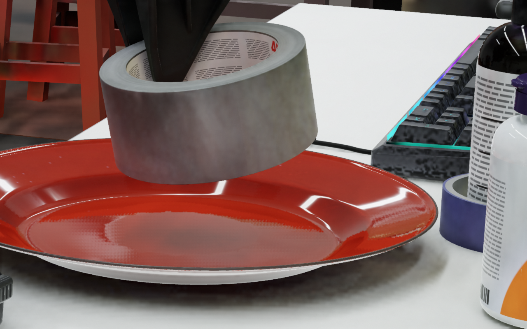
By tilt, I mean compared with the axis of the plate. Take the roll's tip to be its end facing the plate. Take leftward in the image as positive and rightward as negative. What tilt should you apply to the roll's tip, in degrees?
11°

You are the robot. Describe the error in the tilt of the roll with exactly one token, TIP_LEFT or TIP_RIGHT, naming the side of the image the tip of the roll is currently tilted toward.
TIP_RIGHT

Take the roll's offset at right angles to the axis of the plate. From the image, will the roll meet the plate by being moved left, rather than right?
Yes

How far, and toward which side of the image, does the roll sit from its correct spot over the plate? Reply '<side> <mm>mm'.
right 16mm

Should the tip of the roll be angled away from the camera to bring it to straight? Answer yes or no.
no

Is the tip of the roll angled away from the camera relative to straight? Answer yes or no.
yes
